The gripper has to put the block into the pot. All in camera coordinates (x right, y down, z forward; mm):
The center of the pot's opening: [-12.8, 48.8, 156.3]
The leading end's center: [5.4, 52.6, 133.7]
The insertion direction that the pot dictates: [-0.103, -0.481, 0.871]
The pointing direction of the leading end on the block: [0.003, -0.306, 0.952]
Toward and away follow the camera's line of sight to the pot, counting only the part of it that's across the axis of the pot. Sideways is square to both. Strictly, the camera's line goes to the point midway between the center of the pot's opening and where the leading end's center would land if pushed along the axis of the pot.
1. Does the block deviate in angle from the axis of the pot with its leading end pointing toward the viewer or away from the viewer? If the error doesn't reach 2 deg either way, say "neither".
away

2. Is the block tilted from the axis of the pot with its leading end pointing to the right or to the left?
right

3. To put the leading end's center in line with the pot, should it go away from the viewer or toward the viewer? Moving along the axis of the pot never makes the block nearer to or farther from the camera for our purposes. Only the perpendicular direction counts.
away

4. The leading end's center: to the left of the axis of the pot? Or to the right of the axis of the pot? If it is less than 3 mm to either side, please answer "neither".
right
